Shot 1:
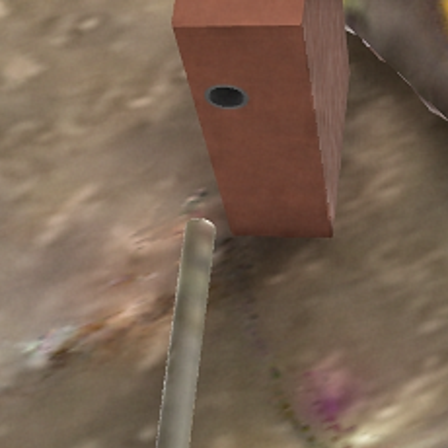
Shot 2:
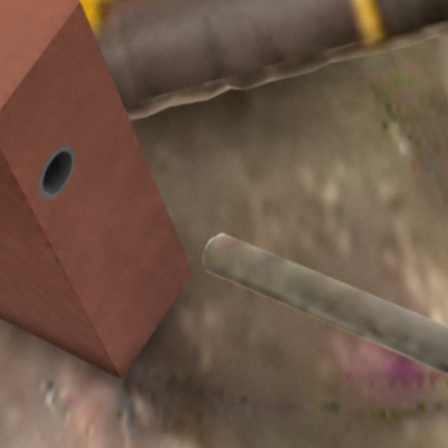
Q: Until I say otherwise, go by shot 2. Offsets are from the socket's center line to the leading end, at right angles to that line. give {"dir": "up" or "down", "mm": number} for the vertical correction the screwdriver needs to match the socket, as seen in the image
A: {"dir": "up", "mm": 1}

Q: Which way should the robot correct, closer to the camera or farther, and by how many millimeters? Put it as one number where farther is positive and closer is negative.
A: +1 mm

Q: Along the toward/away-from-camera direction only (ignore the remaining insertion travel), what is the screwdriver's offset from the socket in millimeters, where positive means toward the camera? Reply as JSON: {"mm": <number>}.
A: {"mm": 1}
